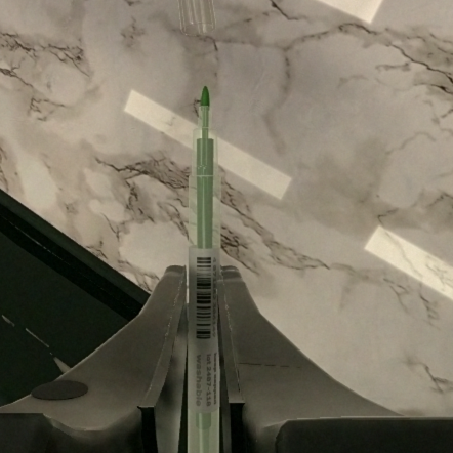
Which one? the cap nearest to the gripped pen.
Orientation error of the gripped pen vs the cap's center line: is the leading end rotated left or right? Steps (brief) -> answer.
Leading end at [205, 85]
50 mm back along its center line: [204, 251]
If it were straight, that would be at [228, 250]
The difference has a component of 23.8 px left
At about 3.3 px/mm, that's 23.8 / 3.3 = 7.2 mm
Its tail end leans asin(7.2 / 50) = 8° that way, so its leading end points right
Final answer: Right
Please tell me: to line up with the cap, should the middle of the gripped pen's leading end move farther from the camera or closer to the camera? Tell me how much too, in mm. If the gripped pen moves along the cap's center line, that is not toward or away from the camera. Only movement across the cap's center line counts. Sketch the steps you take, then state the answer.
Leading end at [205, 85], cap at [199, 29]
Gap along the axis ≈ 16.7 mm
Pushed straight in, it lands at [197, 29]
Its miss has a component of 0.4 px farther from the camera
Scale that way ≈ 1.14 px/mm
Offset = 0.4 / 1.14 = 0.4 mm
Final answer: Closer, 0.4 mm
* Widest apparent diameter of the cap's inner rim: 29 px
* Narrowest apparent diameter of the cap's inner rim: 10 px
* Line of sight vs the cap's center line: 71°
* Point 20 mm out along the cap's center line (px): [208, 96]
